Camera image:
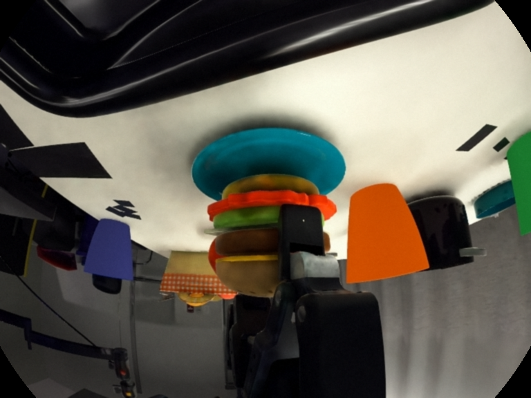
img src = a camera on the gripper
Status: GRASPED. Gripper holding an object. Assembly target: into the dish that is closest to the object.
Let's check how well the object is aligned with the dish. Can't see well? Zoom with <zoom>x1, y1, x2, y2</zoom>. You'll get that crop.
<zoom>160, 90, 410, 340</zoom>
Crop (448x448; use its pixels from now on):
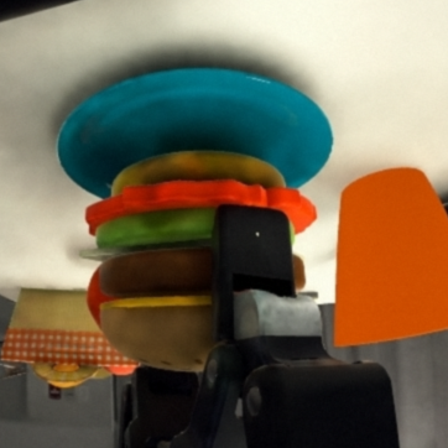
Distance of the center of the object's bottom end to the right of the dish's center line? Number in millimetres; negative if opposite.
0.5
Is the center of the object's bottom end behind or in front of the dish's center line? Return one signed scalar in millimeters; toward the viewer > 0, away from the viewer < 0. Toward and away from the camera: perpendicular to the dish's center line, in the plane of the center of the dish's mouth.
-4.3
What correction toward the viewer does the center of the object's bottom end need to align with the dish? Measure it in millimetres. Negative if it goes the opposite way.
4.3
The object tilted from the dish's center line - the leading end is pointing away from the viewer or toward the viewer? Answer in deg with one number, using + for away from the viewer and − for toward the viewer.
-4
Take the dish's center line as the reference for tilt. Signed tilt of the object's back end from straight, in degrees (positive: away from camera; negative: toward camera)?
+4°
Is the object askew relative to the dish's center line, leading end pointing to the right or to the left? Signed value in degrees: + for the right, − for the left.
1
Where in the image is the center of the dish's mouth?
[196, 165]
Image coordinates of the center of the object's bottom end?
[198, 182]
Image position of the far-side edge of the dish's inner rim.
[198, 210]
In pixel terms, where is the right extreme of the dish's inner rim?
[318, 160]
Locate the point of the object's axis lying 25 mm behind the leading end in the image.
[200, 250]
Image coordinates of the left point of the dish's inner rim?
[74, 172]
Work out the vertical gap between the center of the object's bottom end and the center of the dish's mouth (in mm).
4.8
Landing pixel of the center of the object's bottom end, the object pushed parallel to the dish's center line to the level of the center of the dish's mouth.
[198, 170]
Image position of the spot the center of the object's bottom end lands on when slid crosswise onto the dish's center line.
[197, 177]
